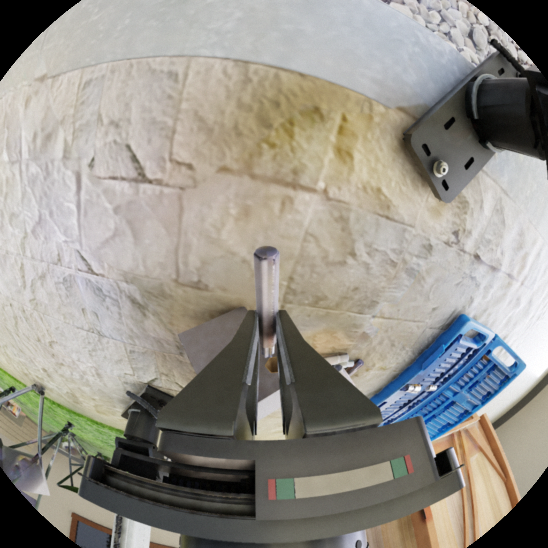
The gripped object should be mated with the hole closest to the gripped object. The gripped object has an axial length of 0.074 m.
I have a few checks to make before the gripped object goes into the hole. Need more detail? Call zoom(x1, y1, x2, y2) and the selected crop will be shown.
zoom(210, 300, 320, 410)
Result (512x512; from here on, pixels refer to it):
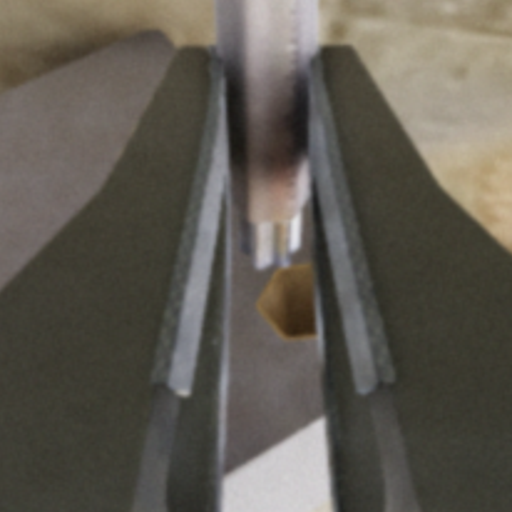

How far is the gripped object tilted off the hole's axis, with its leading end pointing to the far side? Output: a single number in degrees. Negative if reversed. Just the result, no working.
5

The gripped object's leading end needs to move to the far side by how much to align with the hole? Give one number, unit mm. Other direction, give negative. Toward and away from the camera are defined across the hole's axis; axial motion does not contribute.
6.0

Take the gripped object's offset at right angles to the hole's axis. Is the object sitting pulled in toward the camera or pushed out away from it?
Pulled in toward the camera, 6.0 mm.

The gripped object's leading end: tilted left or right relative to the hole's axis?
Left
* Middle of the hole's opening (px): (308, 300)
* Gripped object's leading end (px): (270, 248)
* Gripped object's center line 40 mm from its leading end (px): (266, 44)
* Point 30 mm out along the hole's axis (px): (299, 172)
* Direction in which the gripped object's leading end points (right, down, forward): [-0.01, 0.80, 0.60]
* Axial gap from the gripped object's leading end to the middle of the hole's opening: 21.6 mm
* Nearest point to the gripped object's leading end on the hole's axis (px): (301, 212)
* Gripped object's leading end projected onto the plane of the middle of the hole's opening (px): (279, 335)
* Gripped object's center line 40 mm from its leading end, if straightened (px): (247, 24)
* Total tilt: 6°
